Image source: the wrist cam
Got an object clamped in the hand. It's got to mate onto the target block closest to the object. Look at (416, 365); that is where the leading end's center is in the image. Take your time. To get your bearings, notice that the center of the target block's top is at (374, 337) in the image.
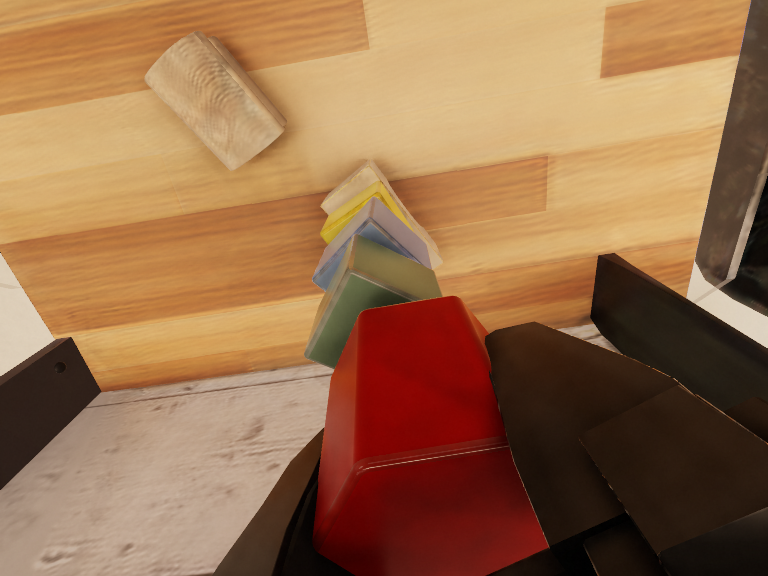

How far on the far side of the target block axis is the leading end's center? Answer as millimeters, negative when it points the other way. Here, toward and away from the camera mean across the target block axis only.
5.0

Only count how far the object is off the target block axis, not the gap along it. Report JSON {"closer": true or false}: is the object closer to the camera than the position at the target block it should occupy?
{"closer": false}

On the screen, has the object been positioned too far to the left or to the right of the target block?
It has been positioned too far to the right.

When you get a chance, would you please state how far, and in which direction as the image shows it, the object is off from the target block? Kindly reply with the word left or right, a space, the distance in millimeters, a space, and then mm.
right 10.0 mm

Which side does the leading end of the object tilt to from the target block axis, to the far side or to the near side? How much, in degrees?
3 degrees to the near side
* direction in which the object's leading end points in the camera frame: [-0.07, -0.45, 0.89]
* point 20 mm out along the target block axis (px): (374, 388)
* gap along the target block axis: 6.6 mm
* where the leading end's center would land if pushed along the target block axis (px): (414, 350)
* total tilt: 4 degrees
